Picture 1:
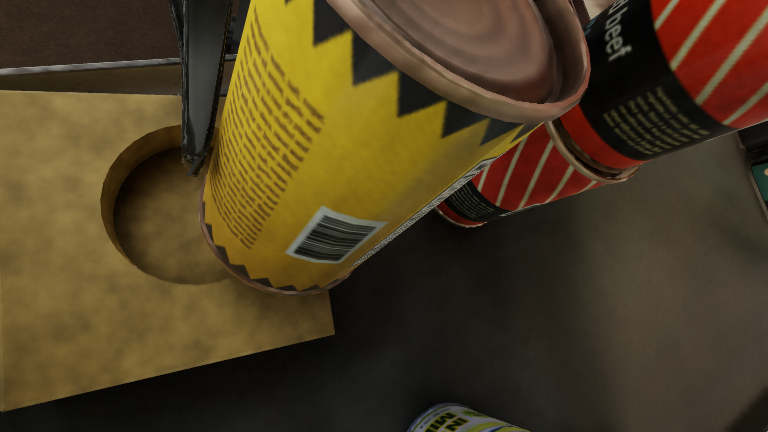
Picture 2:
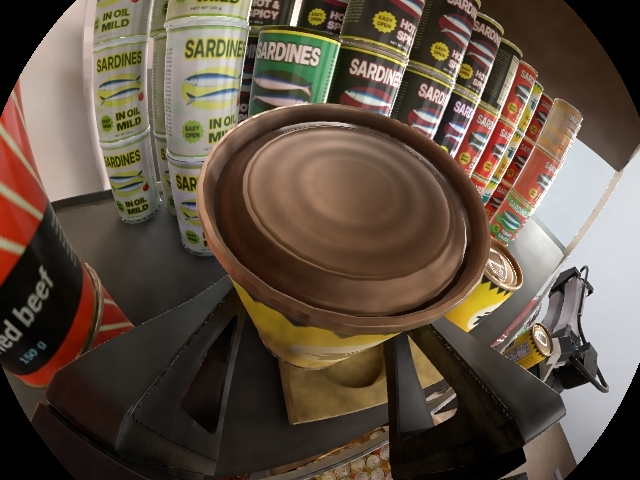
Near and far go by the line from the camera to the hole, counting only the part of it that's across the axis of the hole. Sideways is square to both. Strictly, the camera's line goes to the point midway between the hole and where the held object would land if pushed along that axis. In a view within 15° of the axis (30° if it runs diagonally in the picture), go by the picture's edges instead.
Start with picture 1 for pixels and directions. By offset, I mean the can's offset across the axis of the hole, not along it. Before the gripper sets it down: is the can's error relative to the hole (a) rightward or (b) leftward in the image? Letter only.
a
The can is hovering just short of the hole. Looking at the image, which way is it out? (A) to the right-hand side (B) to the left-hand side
A
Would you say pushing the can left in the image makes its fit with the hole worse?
No
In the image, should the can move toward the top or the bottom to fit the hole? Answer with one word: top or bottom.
top
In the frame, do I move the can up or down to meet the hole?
up
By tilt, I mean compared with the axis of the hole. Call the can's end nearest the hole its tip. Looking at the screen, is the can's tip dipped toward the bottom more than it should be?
Yes
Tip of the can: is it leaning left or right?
Left.
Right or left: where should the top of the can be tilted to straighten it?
left
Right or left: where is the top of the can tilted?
right
